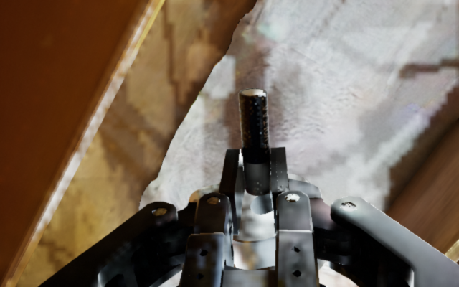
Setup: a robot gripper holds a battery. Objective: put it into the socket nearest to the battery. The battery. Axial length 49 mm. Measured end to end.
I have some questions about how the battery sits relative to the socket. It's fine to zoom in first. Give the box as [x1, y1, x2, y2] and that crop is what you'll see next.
[180, 100, 340, 260]
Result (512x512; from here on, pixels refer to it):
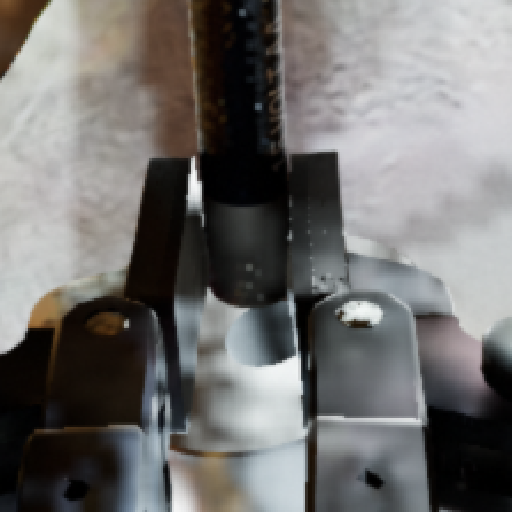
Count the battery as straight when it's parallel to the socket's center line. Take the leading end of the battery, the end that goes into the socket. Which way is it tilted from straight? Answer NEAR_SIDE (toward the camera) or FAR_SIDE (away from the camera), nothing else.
NEAR_SIDE
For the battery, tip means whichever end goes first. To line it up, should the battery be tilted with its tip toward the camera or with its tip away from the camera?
Tilt it 3° with its tip away from the camera.
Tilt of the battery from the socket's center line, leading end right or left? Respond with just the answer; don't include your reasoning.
left
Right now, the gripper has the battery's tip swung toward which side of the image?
Left
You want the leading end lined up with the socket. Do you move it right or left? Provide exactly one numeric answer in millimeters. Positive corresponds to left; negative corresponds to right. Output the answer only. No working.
0
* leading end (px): (251, 293)
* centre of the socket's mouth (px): (269, 332)
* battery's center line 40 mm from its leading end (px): (235, 39)
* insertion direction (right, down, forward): [0.33, 0.83, 0.44]
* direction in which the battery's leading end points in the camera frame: [0.08, 0.92, 0.39]
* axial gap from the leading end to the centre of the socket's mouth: 8 mm
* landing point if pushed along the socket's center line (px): (266, 333)
